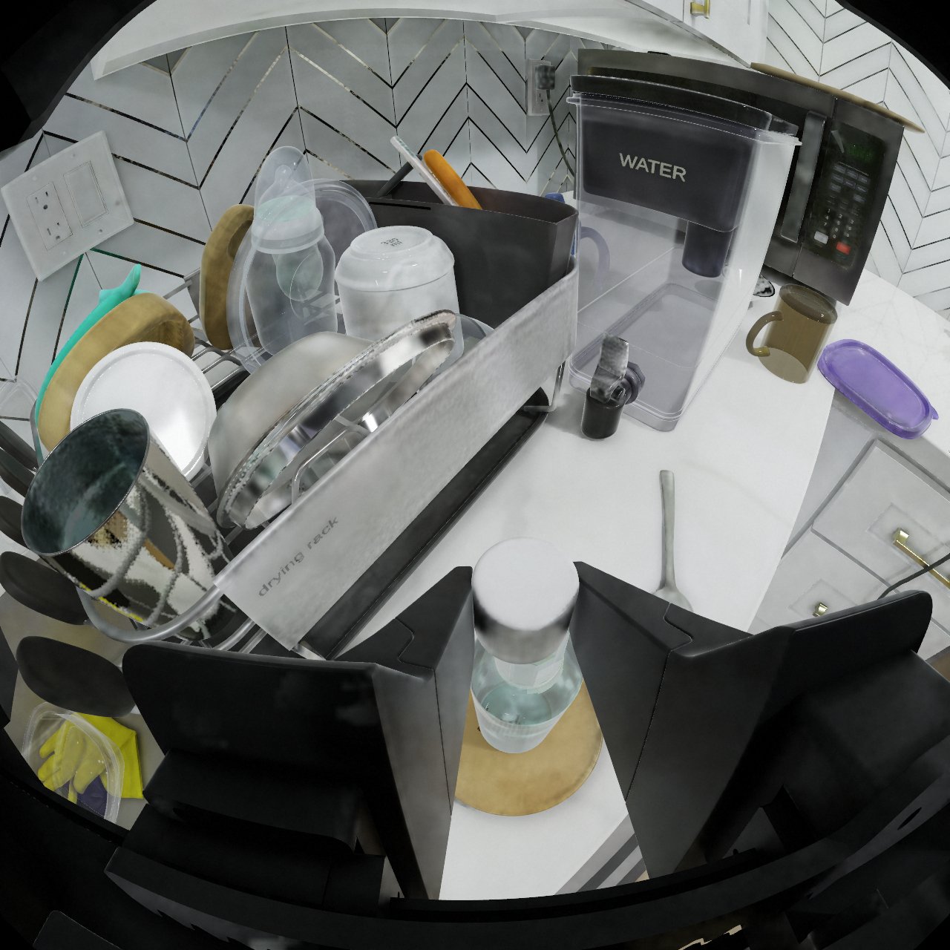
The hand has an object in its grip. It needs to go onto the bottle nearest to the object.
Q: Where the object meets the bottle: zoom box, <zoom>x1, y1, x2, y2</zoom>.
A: <zoom>440, 530, 620, 710</zoom>
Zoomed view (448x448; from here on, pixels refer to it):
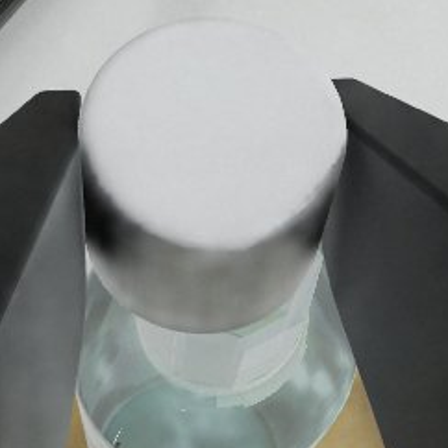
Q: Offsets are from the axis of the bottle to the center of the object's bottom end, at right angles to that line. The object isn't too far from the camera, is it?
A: Yes, it is.
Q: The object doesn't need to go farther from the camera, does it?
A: No, it doesn't.
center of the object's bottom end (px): (202, 227)
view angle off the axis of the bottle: 19.6°
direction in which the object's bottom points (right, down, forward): [0.04, 0.69, 0.73]
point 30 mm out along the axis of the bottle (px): (263, 138)
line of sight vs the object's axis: 24.7°
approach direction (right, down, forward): [0.04, 0.64, 0.77]
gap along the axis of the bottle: 3 mm
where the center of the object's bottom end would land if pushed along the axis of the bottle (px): (200, 239)
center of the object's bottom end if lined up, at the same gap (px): (237, 254)
